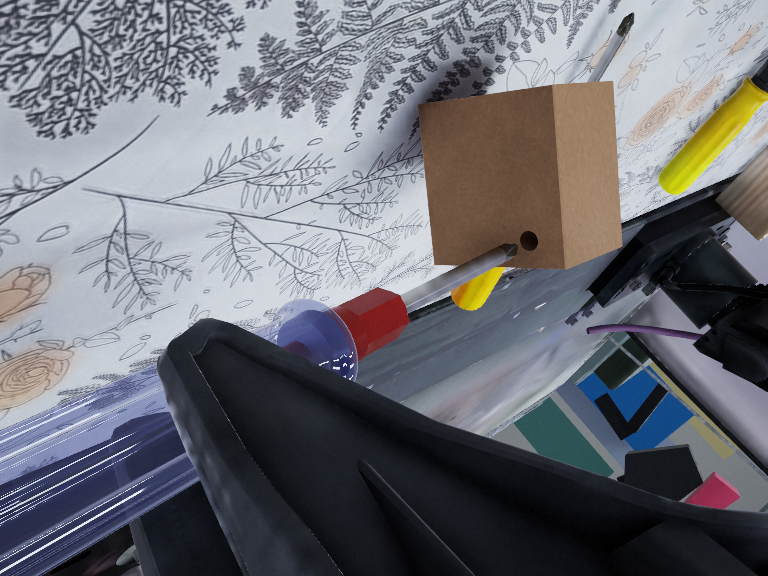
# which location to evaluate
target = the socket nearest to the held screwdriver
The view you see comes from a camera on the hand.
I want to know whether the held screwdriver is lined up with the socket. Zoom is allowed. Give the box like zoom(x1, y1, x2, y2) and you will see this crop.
zoom(440, 190, 550, 300)
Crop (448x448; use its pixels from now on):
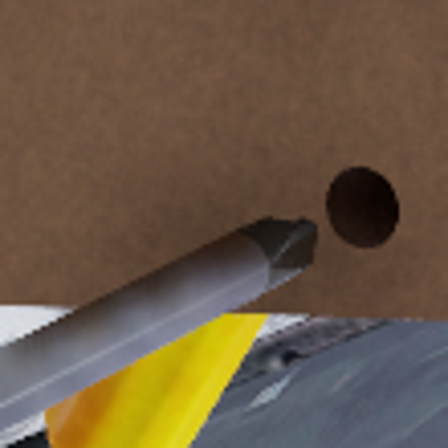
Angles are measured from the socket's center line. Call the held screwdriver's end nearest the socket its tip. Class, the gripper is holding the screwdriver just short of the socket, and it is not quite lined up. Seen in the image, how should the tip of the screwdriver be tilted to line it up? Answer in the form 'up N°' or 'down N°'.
down 5°
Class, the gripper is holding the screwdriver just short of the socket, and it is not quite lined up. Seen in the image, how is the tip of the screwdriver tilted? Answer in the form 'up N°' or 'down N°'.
up 5°
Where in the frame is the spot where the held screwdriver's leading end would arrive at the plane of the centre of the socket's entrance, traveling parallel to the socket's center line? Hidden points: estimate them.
[342, 219]
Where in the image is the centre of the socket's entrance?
[362, 207]
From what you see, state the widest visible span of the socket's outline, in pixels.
84 px
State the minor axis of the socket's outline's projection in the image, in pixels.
71 px
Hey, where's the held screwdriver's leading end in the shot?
[311, 229]
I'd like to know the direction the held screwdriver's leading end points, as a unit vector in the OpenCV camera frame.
[0.61, -0.29, 0.74]
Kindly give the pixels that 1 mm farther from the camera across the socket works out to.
12.6
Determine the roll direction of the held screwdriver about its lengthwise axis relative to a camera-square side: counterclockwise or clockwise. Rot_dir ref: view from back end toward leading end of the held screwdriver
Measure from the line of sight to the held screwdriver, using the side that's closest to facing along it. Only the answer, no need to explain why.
clockwise
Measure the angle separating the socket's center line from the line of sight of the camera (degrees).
33°
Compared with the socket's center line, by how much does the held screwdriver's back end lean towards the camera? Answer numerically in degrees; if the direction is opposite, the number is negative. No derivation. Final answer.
2
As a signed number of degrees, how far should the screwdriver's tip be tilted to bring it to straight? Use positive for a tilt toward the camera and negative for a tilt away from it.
+2°
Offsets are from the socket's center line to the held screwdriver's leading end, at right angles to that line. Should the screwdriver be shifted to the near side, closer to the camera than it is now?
Yes
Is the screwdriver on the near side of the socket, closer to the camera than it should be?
No
